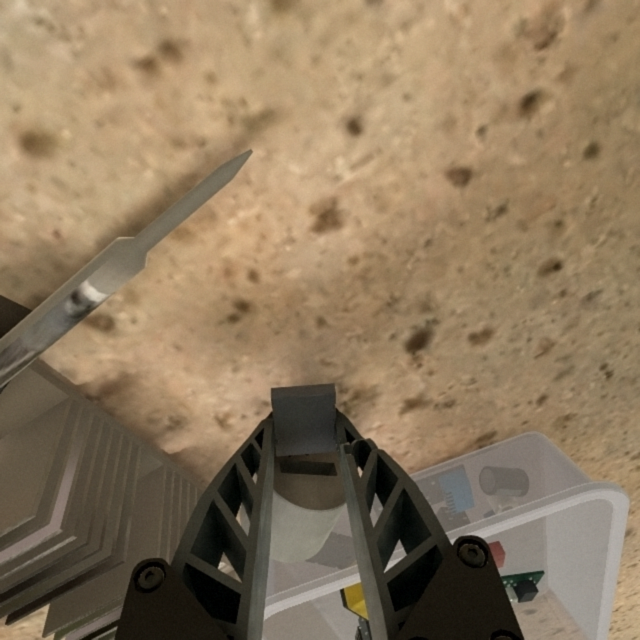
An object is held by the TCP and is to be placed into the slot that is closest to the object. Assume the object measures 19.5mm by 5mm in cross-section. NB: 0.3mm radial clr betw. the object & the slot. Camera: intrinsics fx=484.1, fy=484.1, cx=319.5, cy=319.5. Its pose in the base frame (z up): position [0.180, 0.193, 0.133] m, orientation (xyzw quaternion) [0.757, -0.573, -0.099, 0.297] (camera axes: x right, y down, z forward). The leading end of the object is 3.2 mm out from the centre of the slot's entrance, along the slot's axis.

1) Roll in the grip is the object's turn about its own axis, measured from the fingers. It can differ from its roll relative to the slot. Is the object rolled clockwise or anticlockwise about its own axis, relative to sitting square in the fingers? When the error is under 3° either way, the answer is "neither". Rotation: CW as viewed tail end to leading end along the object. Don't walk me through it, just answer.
neither
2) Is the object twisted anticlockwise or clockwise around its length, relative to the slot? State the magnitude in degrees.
Clockwise, 6°
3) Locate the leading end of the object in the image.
(306, 454)
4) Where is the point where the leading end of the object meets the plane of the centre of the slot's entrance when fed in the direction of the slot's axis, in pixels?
(303, 461)
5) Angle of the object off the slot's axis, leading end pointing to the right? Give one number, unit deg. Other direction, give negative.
18
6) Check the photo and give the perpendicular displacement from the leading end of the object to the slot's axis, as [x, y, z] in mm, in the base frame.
[0.0, -1.5, 2.6]
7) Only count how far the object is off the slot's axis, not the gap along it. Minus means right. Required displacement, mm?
-2.6 mm
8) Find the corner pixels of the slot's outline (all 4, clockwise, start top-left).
(278, 459), (334, 462), (337, 476), (280, 472)
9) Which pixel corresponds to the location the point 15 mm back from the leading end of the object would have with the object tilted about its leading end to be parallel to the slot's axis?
(320, 423)
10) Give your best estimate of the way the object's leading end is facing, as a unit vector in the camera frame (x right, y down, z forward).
[0.02, 0.84, 0.54]
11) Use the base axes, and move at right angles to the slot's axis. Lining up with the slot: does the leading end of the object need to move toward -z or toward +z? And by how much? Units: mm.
+z, 2.6 mm
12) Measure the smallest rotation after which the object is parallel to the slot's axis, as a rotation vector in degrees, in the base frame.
[0, -2, -20]
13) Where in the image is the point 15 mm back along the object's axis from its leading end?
(304, 422)
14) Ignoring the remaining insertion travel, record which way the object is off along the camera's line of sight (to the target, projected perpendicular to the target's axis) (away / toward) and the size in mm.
Away, 1.6 mm
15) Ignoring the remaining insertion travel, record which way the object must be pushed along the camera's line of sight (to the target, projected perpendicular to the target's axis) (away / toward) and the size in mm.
Toward, 1.6 mm
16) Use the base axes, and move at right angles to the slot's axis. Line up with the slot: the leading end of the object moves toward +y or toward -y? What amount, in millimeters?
-y, 1.5 mm
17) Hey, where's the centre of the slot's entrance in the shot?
(308, 467)
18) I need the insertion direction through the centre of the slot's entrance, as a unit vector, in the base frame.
[-1.00, 0.00, 0.00]
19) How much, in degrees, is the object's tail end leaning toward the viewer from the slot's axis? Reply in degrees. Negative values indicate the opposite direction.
8
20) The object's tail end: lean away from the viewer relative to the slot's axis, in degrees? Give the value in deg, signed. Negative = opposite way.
-8
